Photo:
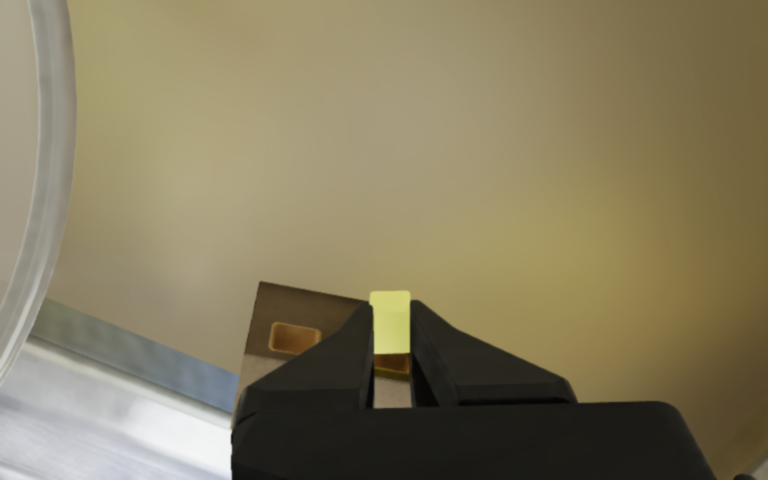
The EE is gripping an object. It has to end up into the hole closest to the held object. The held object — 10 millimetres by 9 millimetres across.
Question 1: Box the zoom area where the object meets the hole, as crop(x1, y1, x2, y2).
crop(320, 280, 470, 430)
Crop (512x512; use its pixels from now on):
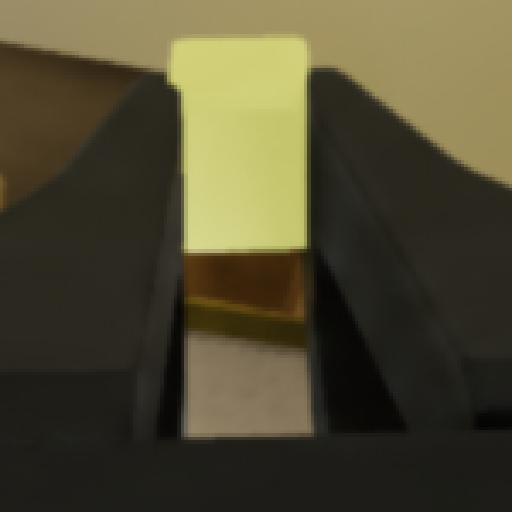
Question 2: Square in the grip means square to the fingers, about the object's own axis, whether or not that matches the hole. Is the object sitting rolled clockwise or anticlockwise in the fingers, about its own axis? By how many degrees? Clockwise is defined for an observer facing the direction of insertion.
clockwise, 4°
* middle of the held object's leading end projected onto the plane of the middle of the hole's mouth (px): (223, 293)
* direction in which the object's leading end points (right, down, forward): [0.05, 0.87, 0.49]
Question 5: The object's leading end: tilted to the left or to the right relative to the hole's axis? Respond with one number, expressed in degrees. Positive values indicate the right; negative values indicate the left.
16
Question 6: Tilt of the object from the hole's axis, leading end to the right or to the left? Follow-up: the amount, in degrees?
right, 16°
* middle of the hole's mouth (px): (245, 262)
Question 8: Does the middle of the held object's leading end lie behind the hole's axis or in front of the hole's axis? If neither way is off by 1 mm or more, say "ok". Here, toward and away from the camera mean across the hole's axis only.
in front
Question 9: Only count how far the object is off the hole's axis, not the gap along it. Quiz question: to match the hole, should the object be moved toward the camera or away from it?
Away from it
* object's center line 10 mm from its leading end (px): (239, 110)
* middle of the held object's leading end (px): (245, 221)
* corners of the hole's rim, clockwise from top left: (171, 206), (316, 232), (323, 321), (171, 294)
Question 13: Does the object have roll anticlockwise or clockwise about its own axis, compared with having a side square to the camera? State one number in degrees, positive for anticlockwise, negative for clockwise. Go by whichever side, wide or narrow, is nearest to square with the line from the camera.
-3
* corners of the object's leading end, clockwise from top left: (181, 186), (313, 183), (312, 257), (175, 260)
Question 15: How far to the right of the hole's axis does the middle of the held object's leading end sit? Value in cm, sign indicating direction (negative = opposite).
-0.09
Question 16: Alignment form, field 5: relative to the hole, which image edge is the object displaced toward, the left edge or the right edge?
Left edge
